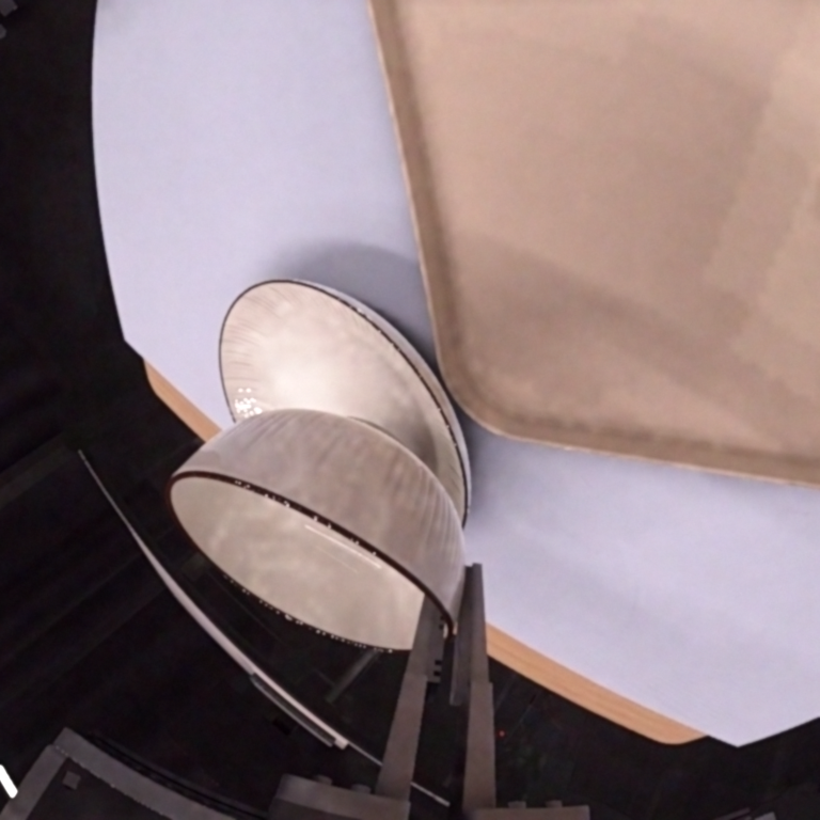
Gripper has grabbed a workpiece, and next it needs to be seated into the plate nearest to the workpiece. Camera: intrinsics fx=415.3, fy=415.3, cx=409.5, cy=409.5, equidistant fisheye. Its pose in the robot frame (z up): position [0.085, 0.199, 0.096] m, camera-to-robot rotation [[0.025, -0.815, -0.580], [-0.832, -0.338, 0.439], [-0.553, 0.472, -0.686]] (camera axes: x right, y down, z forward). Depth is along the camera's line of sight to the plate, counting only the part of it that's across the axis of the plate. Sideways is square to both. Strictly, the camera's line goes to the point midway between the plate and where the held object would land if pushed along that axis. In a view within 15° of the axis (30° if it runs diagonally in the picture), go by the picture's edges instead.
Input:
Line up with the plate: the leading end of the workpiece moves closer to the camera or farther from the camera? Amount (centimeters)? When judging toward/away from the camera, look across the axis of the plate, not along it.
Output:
Farther, 3.99 cm
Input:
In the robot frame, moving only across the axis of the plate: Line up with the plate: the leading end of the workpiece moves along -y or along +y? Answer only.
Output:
+y
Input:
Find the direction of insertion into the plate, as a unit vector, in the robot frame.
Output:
[0.00, 0.00, -1.00]
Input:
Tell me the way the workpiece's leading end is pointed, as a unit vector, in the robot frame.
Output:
[0.10, 0.26, -0.96]
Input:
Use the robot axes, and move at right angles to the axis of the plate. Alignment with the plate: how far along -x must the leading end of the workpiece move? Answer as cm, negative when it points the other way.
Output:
1.76
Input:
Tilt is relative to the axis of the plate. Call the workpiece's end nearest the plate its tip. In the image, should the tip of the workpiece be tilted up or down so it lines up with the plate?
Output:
down
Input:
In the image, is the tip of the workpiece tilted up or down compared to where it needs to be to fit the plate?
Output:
up
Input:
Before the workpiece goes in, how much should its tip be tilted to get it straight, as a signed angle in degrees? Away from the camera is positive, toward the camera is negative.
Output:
-5°
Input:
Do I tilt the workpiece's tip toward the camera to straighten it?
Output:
Yes.
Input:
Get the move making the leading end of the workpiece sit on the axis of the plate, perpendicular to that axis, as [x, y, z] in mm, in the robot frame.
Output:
[-17.6, 41.5, 0.0]
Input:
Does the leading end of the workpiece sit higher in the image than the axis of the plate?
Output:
No
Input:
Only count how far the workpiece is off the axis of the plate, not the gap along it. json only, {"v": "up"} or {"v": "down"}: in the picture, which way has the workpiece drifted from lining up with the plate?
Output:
{"v": "down"}
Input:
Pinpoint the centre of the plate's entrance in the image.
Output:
[317, 444]
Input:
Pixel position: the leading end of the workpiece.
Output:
[364, 461]
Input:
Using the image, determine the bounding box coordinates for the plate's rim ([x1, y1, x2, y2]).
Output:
[219, 283, 464, 566]
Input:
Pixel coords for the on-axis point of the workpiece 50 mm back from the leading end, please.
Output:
[313, 553]
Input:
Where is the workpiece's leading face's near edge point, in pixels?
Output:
[398, 435]
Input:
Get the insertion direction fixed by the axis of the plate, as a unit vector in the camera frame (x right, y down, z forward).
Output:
[0.55, -0.47, 0.69]
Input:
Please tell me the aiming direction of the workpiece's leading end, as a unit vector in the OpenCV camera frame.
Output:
[0.32, -0.63, 0.71]
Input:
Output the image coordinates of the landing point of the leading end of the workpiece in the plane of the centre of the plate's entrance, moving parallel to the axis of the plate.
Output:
[377, 449]
